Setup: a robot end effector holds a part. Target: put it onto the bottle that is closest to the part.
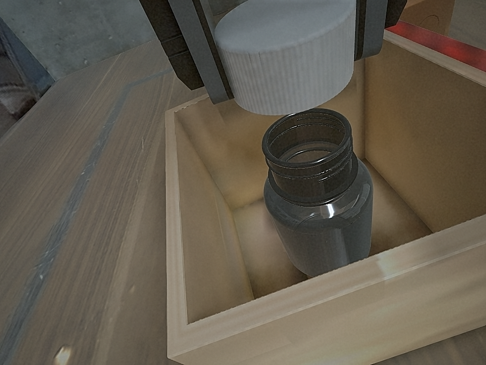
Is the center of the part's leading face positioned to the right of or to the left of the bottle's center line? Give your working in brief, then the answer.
Bottom at (289, 76), bottle at (303, 133)
Gap along the axis ≈ 22.9 mm
Pushed straight on, it lands at (301, 134)
Its miss has a component of 2.6 px to the left
Scale that way ≈ 2.81 px/mm
Offset = 2.6 / 2.81 = 0.9 mm
=> Left

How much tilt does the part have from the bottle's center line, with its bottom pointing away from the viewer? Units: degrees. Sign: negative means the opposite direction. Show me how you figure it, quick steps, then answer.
Bottom at (289, 76)
10 mm back along its center line: (284, 44)
If it were straight, that would be at (282, 44)
The difference has a component of 1.0 px toward the viewer
At about 1.39 px/mm, that's 1.0 / 1.39 = 0.7 mm
Its rear end leans asin(0.7 / 10) = 4° that way, so its bottom points away from the viewer
=> 4

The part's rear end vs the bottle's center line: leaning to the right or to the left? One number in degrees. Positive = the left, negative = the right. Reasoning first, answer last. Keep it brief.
Bottom at (289, 76)
10 mm back along its center line: (284, 44)
If it were straight, that would be at (282, 44)
The difference has a component of 2.0 px to the right
At about 3.69 px/mm, that's 2.0 / 3.69 = 0.5 mm
Its rear end leans asin(0.5 / 10) = 3° that way, so its bottom points to the left
=> -3

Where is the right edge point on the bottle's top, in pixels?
(350, 122)

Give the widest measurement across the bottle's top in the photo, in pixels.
93

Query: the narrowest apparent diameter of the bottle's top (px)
56

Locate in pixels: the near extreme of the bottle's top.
(310, 164)

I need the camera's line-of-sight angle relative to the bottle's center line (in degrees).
52
